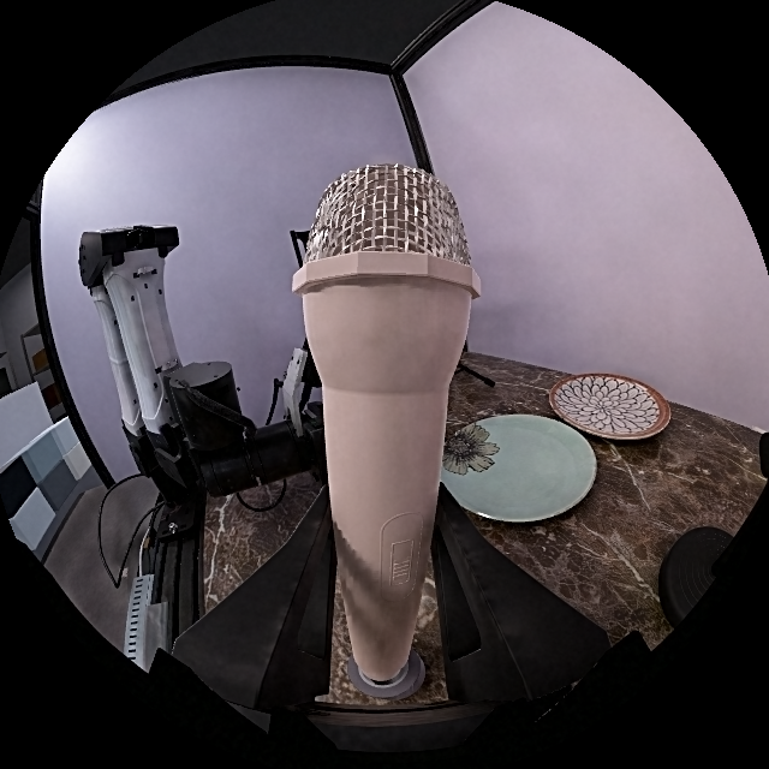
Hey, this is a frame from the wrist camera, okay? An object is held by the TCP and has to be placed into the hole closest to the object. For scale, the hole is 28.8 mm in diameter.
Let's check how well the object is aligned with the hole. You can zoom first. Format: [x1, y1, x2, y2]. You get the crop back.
[300, 580, 440, 720]
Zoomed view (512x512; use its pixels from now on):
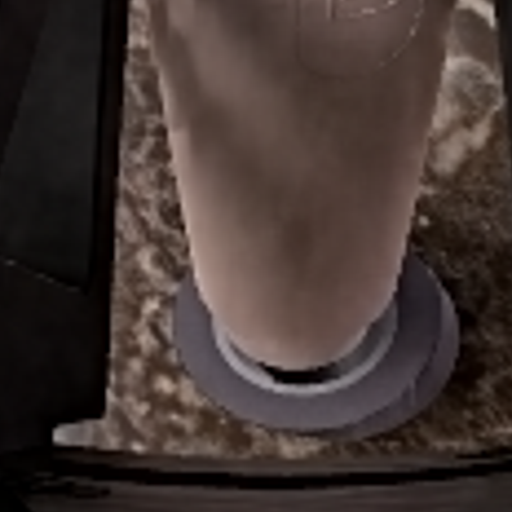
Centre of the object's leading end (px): (295, 312)
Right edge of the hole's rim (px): (386, 312)
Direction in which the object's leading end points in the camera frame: [-0.01, 0.99, 0.16]
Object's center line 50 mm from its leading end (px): (297, 191)
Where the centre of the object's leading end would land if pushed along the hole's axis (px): (303, 317)

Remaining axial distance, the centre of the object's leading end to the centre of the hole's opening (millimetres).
Unclear from this far: probably 0 to 20 mm. A closer look would settle it.
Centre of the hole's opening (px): (303, 316)

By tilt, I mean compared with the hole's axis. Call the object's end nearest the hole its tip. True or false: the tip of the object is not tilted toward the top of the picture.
True

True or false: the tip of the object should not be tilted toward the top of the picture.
False
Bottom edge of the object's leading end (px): (295, 371)

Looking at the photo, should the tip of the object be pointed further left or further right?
It should be pointed further right.

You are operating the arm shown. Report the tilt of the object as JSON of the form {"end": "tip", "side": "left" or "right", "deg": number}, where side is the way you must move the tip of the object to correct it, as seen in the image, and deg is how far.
{"end": "tip", "side": "right", "deg": 12}

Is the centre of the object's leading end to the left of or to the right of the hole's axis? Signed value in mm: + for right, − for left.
0

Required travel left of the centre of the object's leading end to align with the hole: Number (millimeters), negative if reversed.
0
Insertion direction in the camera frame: [0.20, 0.91, 0.36]
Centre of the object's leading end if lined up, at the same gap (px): (295, 311)
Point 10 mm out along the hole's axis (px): (290, 307)
